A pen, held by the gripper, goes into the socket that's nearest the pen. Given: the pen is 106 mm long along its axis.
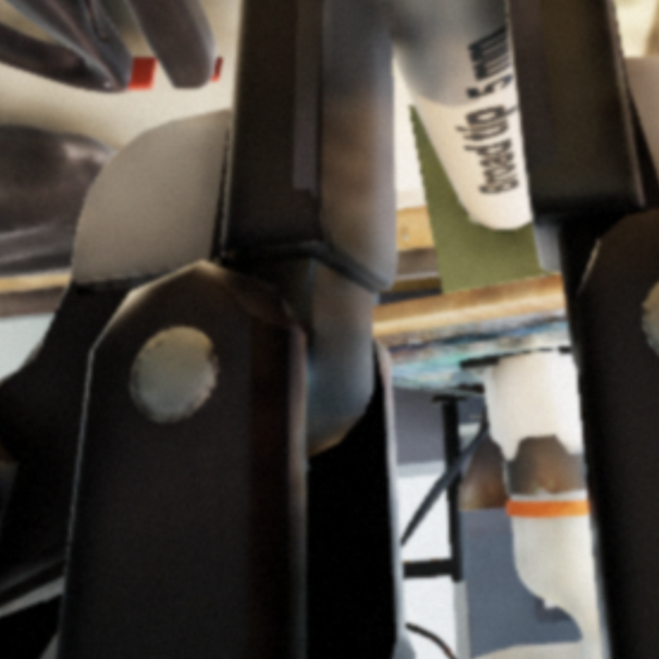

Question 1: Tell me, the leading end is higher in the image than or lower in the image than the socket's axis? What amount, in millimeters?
higher, 0.6 mm
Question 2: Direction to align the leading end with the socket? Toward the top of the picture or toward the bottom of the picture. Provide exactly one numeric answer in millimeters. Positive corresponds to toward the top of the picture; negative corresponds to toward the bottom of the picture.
-0.6
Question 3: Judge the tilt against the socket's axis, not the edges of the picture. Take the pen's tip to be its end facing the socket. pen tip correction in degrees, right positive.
-4
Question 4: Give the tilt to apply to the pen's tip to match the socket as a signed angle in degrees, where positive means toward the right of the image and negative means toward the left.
-4°
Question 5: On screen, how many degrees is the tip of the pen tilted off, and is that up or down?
20°, down
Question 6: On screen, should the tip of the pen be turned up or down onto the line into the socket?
up
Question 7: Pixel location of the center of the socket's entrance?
(503, 187)
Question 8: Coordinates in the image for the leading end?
(503, 185)
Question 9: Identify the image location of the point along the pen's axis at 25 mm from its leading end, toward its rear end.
(491, 138)
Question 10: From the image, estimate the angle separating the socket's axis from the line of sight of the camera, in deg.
2°
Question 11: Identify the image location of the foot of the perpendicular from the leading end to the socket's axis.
(502, 188)
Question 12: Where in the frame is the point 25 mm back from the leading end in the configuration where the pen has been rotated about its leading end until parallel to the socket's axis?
(502, 191)
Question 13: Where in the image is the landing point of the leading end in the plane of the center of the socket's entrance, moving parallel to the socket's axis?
(504, 184)
